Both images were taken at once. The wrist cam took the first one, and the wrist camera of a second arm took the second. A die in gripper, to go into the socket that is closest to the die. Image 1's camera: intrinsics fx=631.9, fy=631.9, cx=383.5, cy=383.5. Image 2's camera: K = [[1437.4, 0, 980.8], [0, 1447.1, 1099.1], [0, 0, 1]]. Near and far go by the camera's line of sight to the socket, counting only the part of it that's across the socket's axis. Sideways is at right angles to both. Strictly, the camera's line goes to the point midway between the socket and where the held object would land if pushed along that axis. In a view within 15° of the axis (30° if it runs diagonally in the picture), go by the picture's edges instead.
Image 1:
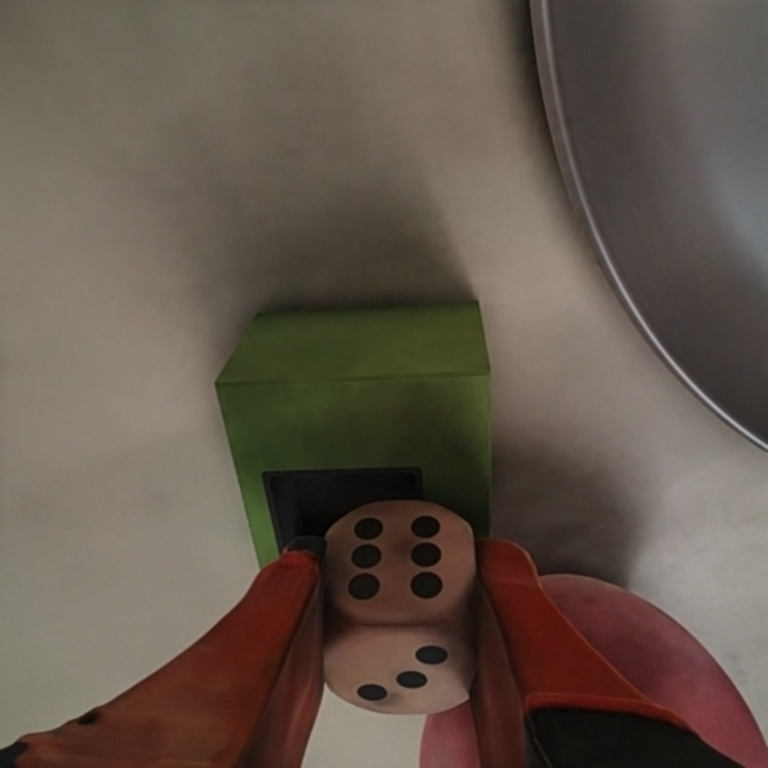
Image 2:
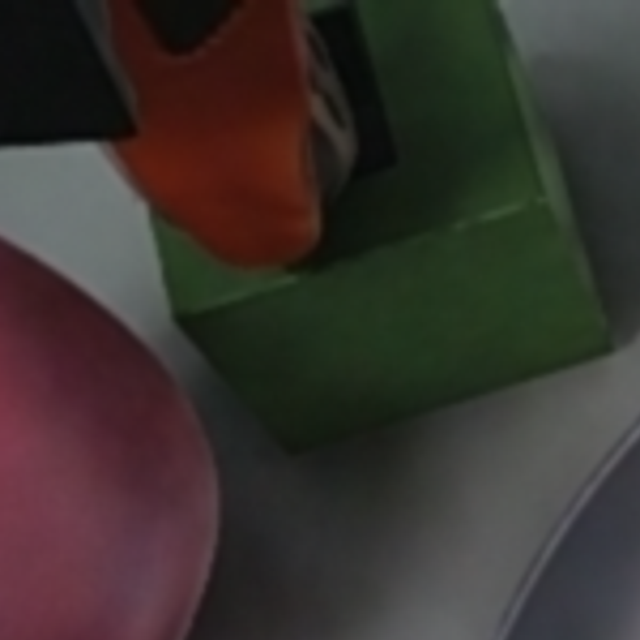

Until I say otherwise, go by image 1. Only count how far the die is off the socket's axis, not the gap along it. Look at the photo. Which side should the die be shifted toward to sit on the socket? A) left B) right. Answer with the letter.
A
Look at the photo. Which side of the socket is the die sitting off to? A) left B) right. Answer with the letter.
B
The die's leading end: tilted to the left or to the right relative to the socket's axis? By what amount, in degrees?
2° left
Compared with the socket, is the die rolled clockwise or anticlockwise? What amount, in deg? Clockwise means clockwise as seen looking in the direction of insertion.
0°
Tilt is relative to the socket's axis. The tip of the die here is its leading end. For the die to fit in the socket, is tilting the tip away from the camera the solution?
Yes
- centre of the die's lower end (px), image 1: [403, 547]
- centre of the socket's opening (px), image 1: [349, 533]
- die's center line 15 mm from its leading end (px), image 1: [402, 611]
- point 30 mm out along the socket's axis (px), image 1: [329, 655]
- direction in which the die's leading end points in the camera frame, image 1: [0.04, -0.58, 0.81]
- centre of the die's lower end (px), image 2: [271, 157]
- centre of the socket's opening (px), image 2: [274, 113]
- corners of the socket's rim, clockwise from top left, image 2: [163, 66], [348, 7], [389, 161], [199, 221]
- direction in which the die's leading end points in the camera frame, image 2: [0.16, 0.13, 0.98]
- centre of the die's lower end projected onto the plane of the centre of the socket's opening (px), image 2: [283, 175]
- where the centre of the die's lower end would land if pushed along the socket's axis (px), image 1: [404, 536]
